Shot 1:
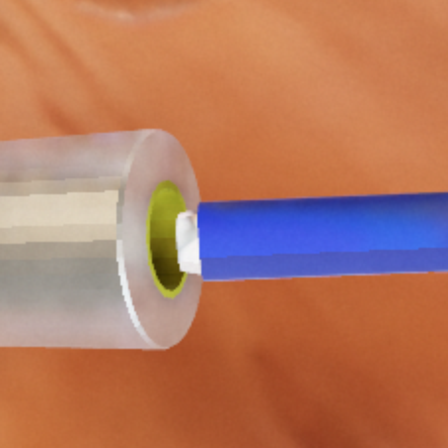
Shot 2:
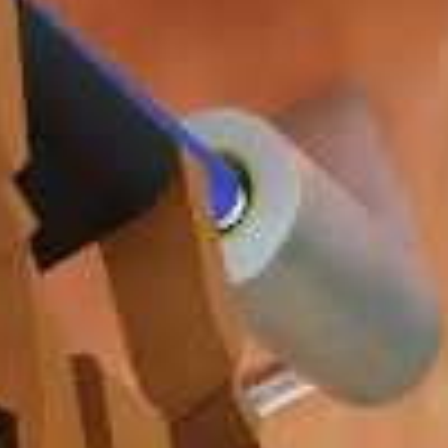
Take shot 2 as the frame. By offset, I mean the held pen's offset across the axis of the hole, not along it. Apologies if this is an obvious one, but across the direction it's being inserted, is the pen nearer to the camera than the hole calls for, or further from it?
nearer
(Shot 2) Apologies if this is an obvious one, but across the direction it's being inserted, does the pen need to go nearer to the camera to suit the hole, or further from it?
further
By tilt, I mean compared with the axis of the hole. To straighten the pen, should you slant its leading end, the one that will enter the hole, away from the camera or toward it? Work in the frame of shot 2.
away
